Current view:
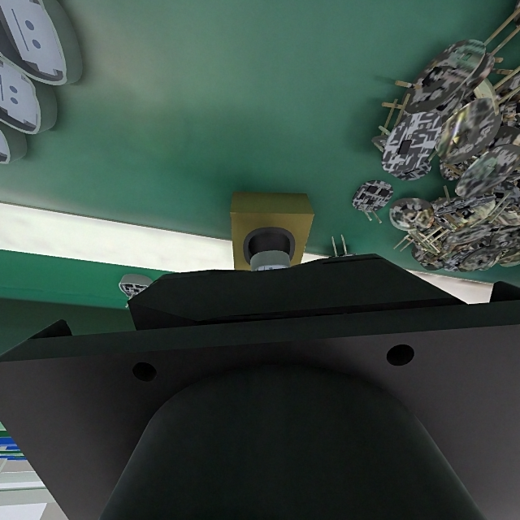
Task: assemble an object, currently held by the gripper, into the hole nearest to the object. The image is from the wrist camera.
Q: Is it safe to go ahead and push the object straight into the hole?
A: Not yet. Swing the object's back end 17° toward the camera, pivoting on its leading end. Then guide it straight in.

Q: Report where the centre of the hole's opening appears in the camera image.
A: [269, 250]

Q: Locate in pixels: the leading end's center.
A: [269, 261]

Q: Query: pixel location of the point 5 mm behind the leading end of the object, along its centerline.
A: [270, 268]

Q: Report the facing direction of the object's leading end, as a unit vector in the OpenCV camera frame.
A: [-0.06, -0.89, 0.45]

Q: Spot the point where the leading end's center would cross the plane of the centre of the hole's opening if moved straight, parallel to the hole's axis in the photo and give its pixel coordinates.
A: [268, 250]
